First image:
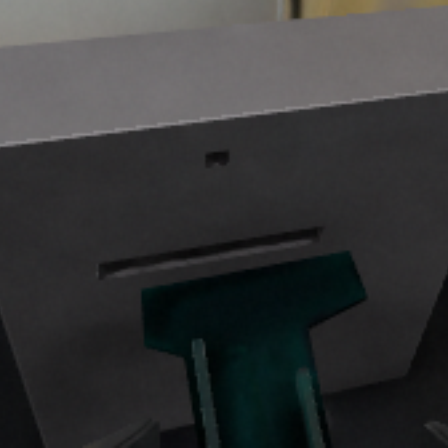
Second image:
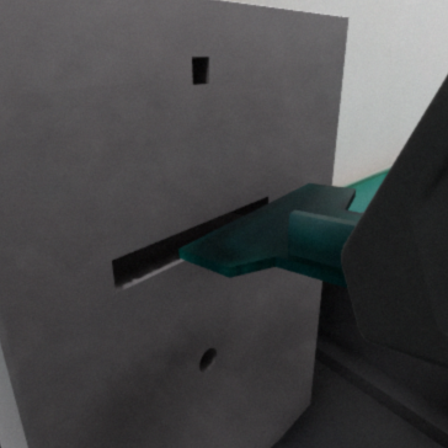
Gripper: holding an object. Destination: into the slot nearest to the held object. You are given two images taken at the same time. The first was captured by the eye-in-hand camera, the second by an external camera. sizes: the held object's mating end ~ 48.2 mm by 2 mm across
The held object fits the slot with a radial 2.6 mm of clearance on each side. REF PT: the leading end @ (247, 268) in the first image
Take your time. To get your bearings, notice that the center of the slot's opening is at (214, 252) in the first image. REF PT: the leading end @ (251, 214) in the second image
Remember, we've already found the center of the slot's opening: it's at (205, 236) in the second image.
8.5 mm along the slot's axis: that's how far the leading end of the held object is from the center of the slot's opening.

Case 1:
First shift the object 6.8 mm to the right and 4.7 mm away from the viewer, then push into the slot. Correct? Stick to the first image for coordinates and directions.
Not yet. That move goes the wrong way. Roll the object 3° clockwise, as seen from its back end. Shift the object 6.8 mm to the left and 4.7 mm away from the viewer. Then guide it straight in.
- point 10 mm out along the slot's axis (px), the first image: (220, 292)
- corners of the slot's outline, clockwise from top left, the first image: (96, 264), (324, 226), (321, 242), (98, 280)
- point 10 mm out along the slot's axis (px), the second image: (240, 247)
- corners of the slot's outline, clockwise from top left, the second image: (111, 260), (268, 196), (267, 220), (115, 293)
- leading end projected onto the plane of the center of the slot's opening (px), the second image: (221, 207)
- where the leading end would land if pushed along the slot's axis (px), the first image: (241, 235)
